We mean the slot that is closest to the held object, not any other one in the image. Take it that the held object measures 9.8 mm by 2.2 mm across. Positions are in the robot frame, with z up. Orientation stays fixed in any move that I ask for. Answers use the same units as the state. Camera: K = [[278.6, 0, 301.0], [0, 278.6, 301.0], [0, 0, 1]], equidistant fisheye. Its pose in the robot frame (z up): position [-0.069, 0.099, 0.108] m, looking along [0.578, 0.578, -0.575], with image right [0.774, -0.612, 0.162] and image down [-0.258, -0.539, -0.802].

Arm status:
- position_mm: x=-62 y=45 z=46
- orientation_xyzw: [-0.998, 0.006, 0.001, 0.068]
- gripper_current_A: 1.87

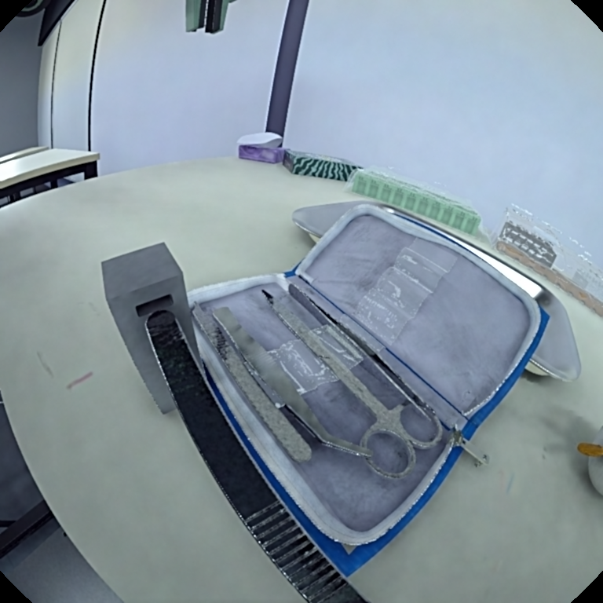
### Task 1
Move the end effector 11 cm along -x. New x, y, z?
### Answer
x=-172 y=45 z=46
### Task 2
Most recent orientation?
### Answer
[-0.998, 0.006, 0.001, 0.068]
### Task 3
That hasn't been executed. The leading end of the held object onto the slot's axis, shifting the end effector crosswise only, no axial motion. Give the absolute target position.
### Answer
x=-62 y=45 z=48
